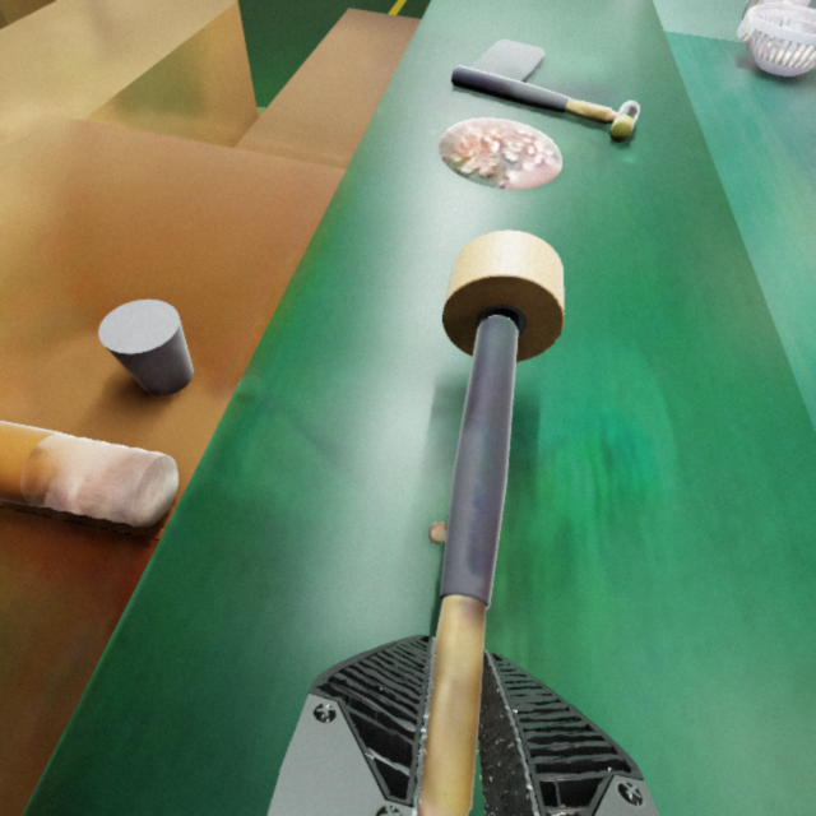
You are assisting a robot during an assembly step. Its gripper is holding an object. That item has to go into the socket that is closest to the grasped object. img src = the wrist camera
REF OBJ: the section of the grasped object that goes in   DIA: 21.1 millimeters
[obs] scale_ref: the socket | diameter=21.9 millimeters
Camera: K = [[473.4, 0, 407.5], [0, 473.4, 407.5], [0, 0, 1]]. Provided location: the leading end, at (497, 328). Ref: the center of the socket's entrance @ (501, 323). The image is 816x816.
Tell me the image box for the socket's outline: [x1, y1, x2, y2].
[481, 308, 522, 338]
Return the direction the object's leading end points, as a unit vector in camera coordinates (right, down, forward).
[0.20, -0.72, 0.66]
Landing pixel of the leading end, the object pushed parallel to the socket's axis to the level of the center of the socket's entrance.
(498, 318)
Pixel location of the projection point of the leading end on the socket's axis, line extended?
(500, 333)
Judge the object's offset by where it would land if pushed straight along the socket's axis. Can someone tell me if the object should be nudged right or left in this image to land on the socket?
It should be nudged right.
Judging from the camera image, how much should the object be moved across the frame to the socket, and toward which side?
1.5 mm toward the right
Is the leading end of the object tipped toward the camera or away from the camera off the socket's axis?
Away
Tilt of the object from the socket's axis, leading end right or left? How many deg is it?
Right, 1°
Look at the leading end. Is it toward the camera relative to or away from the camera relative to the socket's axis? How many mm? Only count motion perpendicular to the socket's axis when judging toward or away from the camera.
Toward, 3.6 mm
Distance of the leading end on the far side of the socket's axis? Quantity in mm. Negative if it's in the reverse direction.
-3.6
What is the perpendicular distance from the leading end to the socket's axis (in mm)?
3.9 mm
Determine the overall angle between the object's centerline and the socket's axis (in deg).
7°
